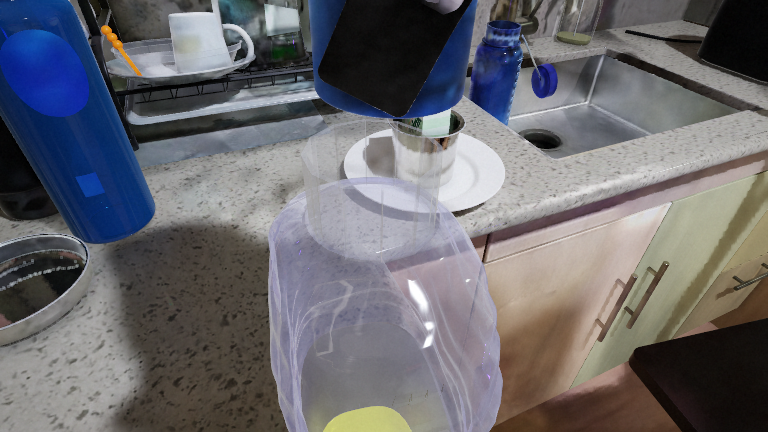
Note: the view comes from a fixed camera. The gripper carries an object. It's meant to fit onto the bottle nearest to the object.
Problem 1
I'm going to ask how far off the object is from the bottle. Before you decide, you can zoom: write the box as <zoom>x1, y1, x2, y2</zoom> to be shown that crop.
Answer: <zoom>260, 0, 500, 240</zoom>
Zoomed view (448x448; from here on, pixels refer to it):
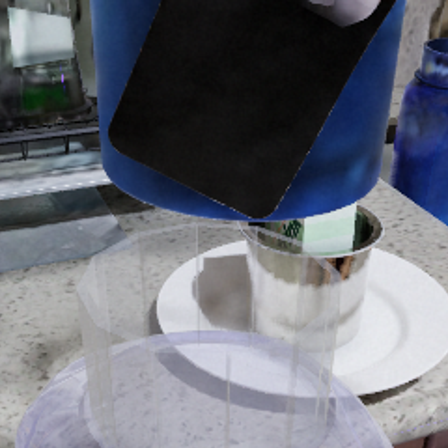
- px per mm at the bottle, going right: 7.3
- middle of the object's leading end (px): [241, 169]
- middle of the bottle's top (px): [211, 280]

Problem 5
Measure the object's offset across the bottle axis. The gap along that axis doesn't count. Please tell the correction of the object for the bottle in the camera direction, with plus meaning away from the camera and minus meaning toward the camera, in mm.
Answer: -21.7 mm

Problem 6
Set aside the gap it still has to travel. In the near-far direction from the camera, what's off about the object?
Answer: It's too far from the camera.
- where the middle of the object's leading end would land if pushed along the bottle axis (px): [239, 212]
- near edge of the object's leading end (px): [242, 228]

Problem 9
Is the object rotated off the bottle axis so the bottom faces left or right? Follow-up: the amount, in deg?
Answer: left, 1 degree

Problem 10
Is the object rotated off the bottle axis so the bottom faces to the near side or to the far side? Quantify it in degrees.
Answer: near side, 1 degree

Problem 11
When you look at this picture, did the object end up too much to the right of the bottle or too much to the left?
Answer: right

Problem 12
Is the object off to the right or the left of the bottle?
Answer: It's off to the right.
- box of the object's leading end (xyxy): [103, 124, 377, 227]
